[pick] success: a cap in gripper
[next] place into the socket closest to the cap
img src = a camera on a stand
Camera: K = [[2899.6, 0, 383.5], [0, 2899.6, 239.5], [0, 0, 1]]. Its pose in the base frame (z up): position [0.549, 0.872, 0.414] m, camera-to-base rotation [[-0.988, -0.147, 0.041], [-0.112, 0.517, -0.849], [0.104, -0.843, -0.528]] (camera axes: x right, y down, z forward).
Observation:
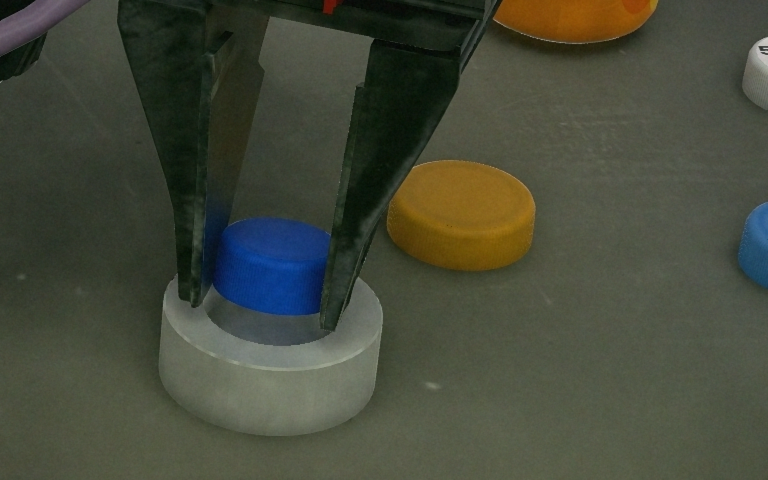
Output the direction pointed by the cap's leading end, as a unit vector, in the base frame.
[0.03, 0.18, -0.98]

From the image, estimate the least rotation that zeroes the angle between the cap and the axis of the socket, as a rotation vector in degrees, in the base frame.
[-10, 1, 0]

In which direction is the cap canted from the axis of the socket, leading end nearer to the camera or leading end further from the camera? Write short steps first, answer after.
If it were straight, the cap would be seen about 57° from end-on
It's seen about 67° from end-on
Its tail end leans 67 - 57 = 10° further from the camera, so its leading end points nearer to the camera
=> Nearer

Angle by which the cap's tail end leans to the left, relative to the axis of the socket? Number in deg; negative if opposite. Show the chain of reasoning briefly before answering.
Leading end at (275, 289)
10 mm back along its center line: (280, 251)
If it were straight, that would be at (278, 254)
The difference has a component of 1.7 px to the right
At about 4.09 px/mm, that's 1.7 / 4.09 = 0.4 mm
Its tail end leans asin(0.4 / 10) = 2° that way, so its leading end points to the left
=> -2

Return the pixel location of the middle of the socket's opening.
(273, 305)

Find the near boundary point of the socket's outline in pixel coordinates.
(269, 345)

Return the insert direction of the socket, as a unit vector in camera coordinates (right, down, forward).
[-0.10, 0.84, 0.53]

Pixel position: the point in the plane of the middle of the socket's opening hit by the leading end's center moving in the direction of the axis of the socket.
(273, 304)
